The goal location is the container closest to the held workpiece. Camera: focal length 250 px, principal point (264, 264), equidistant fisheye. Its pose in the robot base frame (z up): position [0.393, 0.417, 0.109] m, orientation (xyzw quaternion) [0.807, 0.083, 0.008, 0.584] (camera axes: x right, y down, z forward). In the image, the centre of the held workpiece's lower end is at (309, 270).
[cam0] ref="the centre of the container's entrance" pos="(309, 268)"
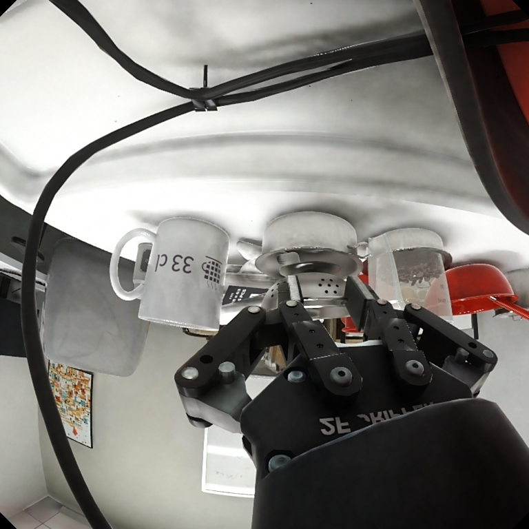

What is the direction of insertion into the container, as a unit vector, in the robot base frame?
[0.00, 0.00, -1.00]
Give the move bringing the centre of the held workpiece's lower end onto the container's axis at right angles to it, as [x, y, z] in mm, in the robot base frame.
[-0.4, -1.5, 0.0]
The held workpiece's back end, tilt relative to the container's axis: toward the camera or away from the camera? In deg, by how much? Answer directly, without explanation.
2 degrees away
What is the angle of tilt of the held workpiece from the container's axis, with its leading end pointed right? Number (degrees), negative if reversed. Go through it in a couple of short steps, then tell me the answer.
Leading end at (309, 270)
30 mm back along its center line: (310, 303)
If it were straight, that would be at (308, 302)
The difference has a component of 1.9 px right
At about 1.13 px/mm, that's 1.9 / 1.13 = 1.7 mm
Its back end leans asin(1.7 / 30) = 3° that way, so its leading end points left
Answer: -3
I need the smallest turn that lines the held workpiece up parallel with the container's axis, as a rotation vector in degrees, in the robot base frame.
[-1, -4, 0]
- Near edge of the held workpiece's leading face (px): (310, 260)
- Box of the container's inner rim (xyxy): [260, 250, 358, 281]
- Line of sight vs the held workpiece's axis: 74 degrees
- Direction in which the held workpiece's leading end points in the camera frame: [0.02, -0.96, 0.30]
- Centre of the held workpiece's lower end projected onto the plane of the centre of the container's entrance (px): (310, 268)
